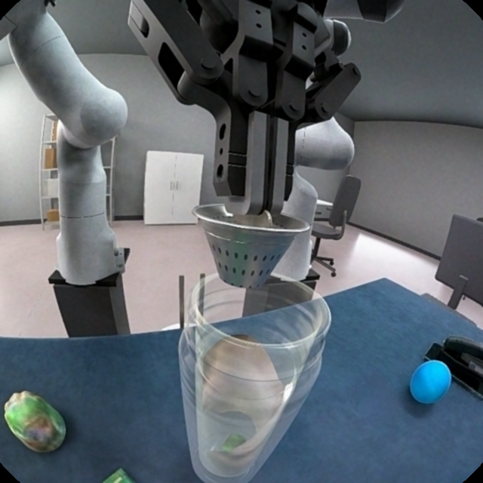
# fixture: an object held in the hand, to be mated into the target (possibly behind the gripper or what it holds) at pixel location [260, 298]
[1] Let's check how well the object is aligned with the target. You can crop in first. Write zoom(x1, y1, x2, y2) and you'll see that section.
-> zoom(80, 170, 350, 440)
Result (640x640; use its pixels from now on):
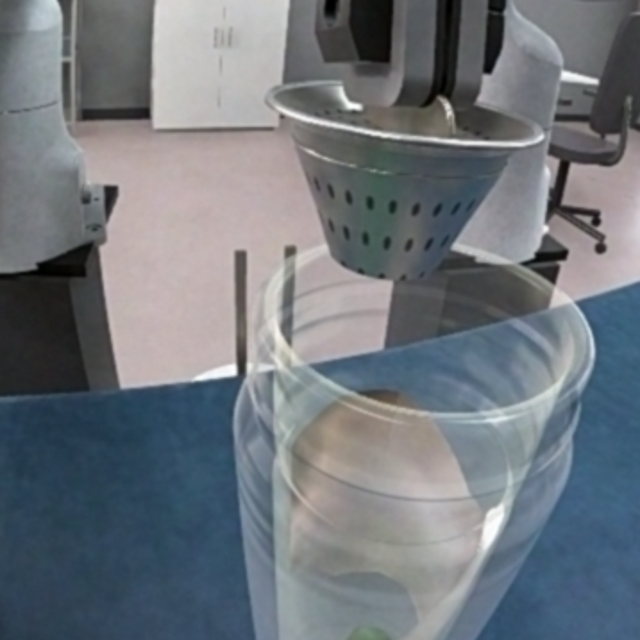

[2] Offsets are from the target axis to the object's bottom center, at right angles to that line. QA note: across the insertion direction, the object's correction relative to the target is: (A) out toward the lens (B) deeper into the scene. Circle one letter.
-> A
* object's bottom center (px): [384, 253]
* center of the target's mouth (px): [428, 306]
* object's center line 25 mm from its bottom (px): [403, 118]
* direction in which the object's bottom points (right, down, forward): [-0.13, 0.95, 0.28]
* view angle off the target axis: 59 degrees
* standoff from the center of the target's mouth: 1.8 mm
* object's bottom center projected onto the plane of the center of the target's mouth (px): [383, 262]
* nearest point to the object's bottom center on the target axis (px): [430, 296]
